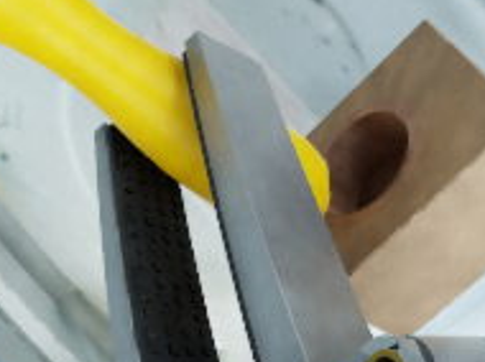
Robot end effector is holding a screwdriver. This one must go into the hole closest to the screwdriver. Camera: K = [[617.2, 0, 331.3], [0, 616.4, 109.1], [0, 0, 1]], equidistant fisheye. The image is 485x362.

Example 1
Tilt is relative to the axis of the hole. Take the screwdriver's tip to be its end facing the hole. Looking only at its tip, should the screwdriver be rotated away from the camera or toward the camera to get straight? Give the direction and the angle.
Away from the camera, 2°
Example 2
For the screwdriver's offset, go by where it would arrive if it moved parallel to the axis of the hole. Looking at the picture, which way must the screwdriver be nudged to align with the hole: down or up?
Up
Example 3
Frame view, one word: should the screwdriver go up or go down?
up
